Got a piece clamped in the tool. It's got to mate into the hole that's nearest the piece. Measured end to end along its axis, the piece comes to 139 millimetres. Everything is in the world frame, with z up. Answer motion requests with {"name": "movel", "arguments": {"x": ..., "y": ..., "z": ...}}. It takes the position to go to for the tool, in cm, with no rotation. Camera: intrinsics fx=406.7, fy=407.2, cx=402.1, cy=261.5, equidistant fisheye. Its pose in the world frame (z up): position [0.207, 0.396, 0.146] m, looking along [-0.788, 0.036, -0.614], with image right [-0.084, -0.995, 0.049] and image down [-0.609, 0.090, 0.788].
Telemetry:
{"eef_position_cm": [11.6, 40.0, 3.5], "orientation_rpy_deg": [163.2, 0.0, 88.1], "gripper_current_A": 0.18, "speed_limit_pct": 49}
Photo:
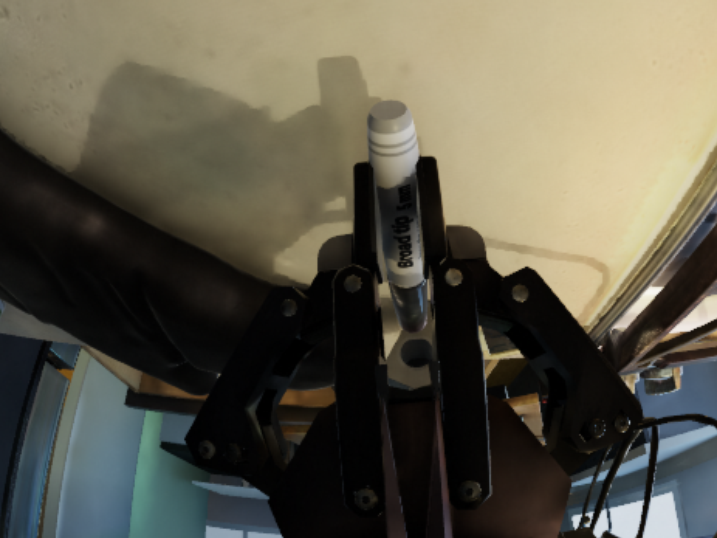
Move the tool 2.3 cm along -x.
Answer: {"name": "movel", "arguments": {"x": 9.3, "y": 40.0, "z": 3.5}}
